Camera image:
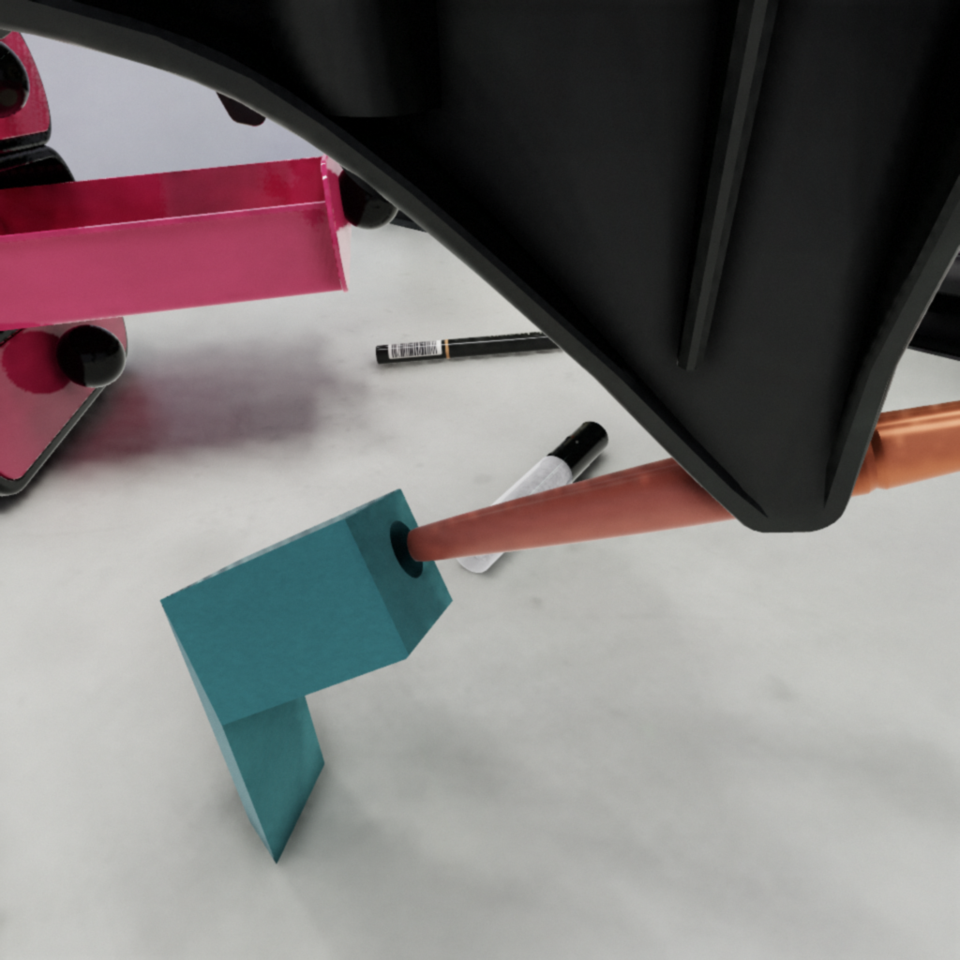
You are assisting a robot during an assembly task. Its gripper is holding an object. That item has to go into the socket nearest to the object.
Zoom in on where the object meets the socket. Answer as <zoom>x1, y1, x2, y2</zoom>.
<zoom>300, 380, 570, 650</zoom>
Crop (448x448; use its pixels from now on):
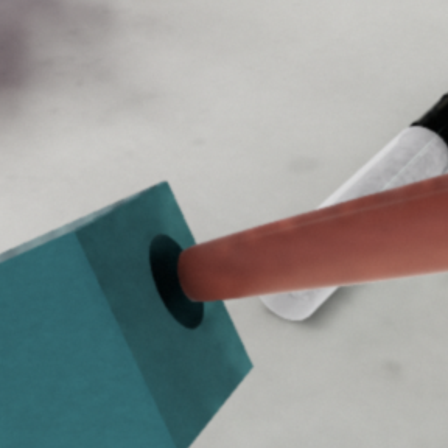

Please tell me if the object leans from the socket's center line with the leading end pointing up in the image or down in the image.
Up

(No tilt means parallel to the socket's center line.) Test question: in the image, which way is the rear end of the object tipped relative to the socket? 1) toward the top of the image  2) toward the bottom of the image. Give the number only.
2

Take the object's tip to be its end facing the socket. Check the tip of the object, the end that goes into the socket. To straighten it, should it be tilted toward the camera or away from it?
Toward the camera

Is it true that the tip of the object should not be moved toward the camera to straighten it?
No

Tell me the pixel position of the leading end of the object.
(183, 276)

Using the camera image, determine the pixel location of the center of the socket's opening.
(177, 281)

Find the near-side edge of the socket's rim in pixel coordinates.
(157, 289)

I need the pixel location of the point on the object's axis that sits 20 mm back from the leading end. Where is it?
(346, 244)

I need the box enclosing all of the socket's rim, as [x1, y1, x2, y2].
[149, 234, 203, 329]

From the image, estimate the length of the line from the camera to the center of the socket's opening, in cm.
13.3 cm

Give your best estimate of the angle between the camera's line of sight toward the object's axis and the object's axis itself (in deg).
62.2

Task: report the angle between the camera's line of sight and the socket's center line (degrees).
65.7

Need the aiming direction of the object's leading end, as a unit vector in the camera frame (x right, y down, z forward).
[-0.91, 0.21, 0.36]

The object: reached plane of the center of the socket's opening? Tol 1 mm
Yes

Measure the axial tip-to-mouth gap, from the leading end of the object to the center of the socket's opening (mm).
0.8

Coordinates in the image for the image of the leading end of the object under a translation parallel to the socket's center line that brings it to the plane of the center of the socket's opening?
(177, 279)

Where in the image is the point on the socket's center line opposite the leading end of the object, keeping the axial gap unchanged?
(183, 278)

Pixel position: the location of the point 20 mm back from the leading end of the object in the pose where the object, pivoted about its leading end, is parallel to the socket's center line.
(340, 211)

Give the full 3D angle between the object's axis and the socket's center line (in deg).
10.8
